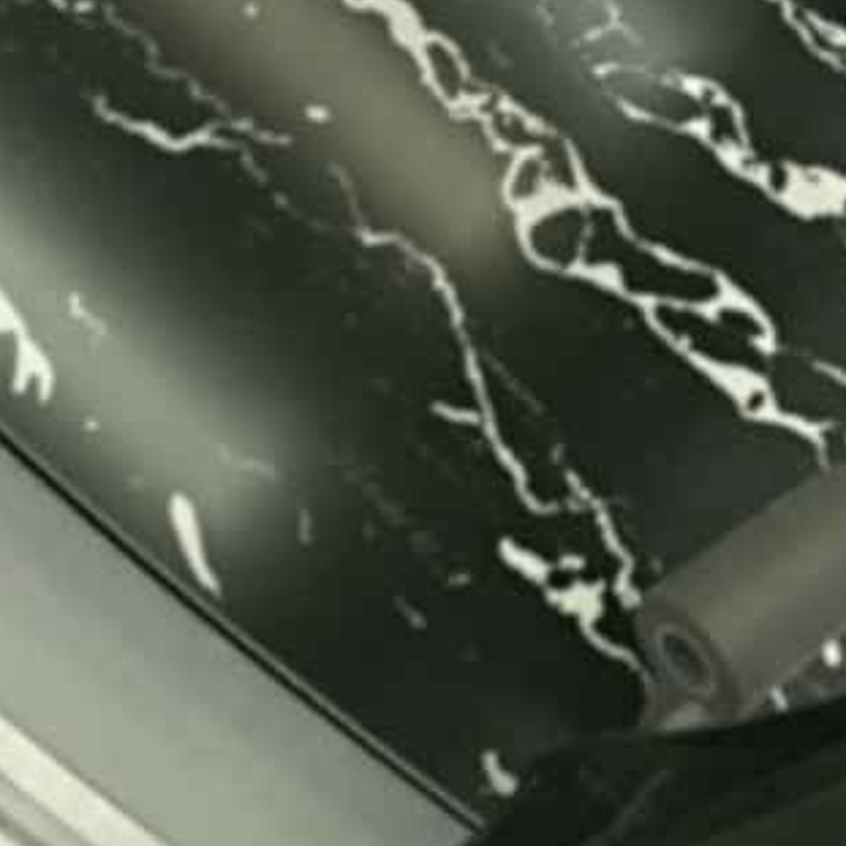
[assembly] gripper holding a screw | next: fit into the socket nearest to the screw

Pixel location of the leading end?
(701,714)

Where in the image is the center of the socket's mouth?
(685,660)

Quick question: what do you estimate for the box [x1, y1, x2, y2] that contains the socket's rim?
[660, 630, 710, 690]

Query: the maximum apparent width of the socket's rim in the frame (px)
72

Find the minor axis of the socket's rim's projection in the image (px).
29

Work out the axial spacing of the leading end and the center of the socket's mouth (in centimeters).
0.45

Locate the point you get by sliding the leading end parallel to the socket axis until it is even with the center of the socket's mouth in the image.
(721,698)

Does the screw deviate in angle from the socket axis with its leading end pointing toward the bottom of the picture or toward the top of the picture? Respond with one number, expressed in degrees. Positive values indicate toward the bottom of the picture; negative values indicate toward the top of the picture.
-1

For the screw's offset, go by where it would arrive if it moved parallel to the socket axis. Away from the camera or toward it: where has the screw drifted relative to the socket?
Toward it

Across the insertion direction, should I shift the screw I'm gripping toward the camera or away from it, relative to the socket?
I should shift it away from the camera.
